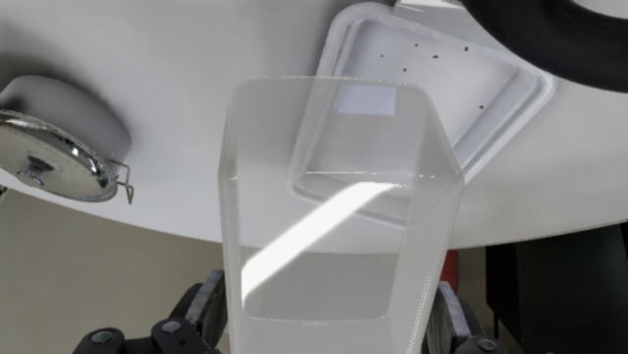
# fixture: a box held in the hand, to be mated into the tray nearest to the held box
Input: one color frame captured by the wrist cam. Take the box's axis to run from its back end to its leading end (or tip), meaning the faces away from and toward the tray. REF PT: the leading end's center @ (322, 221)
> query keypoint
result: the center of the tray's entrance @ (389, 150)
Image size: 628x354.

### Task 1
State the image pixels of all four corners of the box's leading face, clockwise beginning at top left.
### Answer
(227, 70), (438, 79), (388, 323), (240, 322)

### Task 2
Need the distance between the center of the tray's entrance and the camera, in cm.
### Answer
24.0 cm

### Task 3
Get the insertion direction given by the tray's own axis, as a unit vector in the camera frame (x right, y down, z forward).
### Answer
[0.21, -0.80, 0.56]

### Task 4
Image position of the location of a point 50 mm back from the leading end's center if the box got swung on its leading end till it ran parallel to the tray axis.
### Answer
(300, 320)

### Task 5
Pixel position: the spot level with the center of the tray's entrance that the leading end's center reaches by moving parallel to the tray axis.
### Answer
(339, 146)

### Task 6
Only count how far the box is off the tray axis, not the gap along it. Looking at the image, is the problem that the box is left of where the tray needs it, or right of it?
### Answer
It's left of it.

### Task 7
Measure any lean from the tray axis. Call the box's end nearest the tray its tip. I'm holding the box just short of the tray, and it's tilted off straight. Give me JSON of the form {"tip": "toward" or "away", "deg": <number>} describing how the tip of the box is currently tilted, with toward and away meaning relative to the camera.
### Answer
{"tip": "away", "deg": 25}

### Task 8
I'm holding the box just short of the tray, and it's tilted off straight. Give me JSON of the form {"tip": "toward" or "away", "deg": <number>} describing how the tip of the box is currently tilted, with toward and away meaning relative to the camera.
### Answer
{"tip": "away", "deg": 25}

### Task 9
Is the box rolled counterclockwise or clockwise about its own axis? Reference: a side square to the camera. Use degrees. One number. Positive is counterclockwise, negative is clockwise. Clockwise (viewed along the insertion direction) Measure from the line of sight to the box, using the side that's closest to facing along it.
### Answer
-7

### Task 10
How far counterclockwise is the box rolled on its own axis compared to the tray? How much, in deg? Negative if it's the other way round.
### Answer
12

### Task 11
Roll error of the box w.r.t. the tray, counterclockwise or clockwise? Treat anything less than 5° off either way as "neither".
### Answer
counterclockwise

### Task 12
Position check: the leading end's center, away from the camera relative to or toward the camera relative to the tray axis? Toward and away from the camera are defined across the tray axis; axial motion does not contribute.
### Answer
away

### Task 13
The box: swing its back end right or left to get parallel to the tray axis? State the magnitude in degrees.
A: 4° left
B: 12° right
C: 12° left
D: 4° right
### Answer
C

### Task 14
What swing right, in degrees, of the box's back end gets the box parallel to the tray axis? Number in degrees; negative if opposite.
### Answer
-12
